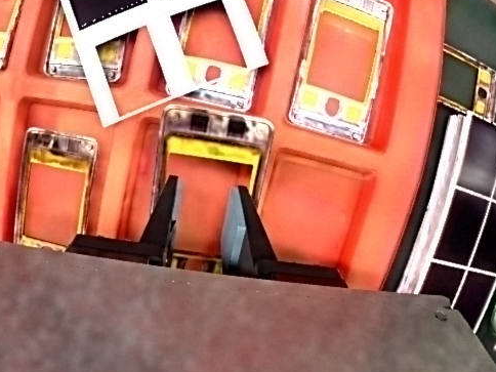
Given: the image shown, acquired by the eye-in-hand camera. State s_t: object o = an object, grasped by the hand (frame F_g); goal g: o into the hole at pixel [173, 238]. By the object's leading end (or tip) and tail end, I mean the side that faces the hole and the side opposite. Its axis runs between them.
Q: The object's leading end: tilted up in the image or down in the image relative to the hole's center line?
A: Up
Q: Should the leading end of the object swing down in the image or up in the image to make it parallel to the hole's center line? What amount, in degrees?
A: 11° down
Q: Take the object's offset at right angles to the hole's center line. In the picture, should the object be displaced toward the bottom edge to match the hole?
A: Yes
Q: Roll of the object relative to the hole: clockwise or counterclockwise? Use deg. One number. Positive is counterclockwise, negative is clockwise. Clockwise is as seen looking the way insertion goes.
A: 3
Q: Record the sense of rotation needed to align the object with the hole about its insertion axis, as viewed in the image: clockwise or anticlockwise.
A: clockwise
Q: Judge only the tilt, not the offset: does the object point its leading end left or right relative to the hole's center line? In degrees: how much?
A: 1° left
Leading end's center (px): (202, 211)
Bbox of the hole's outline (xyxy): [105, 114, 255, 342]
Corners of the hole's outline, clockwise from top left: (139, 114), (255, 139), (204, 342), (105, 321)
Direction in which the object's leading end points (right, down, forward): [-0.01, -0.42, 0.91]
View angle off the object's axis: 23°
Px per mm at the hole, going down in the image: 1.7
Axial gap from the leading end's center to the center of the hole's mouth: 29.4 mm
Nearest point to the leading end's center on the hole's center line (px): (168, 254)
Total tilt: 11°
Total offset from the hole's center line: 27.6 mm
